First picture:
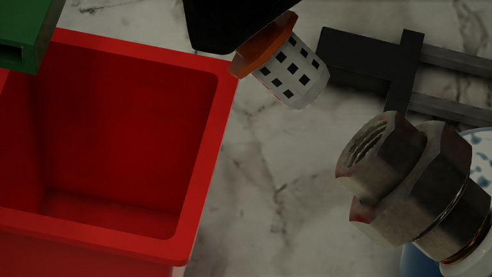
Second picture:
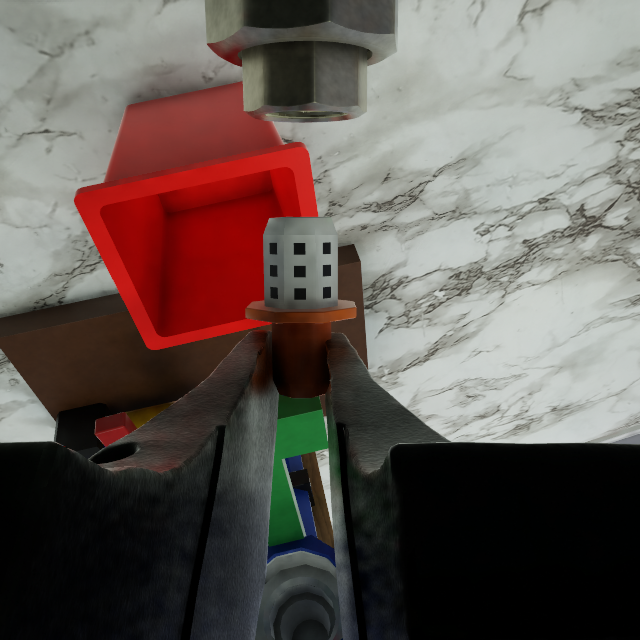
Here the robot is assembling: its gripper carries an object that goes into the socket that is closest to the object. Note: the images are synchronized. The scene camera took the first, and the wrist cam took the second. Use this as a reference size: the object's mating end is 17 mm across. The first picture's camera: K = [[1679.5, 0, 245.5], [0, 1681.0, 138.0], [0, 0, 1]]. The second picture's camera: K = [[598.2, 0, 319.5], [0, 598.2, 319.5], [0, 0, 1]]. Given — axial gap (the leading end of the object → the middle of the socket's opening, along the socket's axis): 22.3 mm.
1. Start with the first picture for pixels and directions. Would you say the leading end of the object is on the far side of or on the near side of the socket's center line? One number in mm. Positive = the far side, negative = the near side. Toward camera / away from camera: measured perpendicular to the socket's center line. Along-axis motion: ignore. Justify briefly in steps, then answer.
The first picture: leading end at (312, 92), socket at (363, 142)
The second picture: leading end at (300, 217), socket at (306, 116)
Let g be the gap along the axis, d the offset away from the first picture's camera, and s the offset downward in the first picture
s ≈ -1.2 mm
In the first picture it looks 21.7 mm out along the axis: 0.95 g + 0.3 d = 21.7
In the second picture it looks -1.7 mm across the axis (right is positive): -0.76 d + 0.65 s = -1.7
Solving: g = 22.5 mm, d = 1.2 mm
=> 1.2
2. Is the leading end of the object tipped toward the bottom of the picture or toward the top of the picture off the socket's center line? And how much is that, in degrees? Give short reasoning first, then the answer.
Leading end at (312, 92)
20 mm back along its center line: (266, 47)
If it were straight, that would be at (263, 49)
The difference has a component of 3.3 px toward the top of the picture
At about 3.35 px/mm, that's 3.3 / 3.35 = 1.0 mm
Its tail end leans asin(1.0 / 20) = 3° that way, so its leading end points toward the bottom of the picture
=> 3 deg down
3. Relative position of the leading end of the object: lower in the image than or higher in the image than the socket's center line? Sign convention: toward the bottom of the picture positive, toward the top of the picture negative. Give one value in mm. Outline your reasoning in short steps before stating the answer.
Leading end at (312, 92), socket at (363, 142)
Gap along the axis ≈ 22.3 mm
Pushed straight in, it lands at (365, 138)
Its miss has a component of 3.9 px toward the top of the picture
Scale that way ≈ 3.28 px/mm
Offset = 3.9 / 3.28 = 1.2 mm
=> -1.2
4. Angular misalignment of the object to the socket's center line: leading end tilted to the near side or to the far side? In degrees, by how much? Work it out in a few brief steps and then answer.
If it were straight, the object would be seen about 75° from end-on
It's seen about 73° from end-on
Its tail end leans 75 - 73 = 2° to the near side, so its leading end points to the far side
=> 2 deg to the far side
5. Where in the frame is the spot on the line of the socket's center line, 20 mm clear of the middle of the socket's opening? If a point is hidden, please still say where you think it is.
(316, 100)
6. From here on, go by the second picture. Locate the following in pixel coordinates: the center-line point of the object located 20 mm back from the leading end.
(301, 302)
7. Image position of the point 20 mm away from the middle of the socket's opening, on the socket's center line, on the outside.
(307, 206)
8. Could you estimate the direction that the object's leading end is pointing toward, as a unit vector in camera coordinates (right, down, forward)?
[-0.01, -0.99, -0.15]
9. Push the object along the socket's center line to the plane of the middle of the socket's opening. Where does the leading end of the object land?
(298, 116)
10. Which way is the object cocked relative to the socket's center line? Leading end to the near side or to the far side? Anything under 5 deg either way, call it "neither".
neither
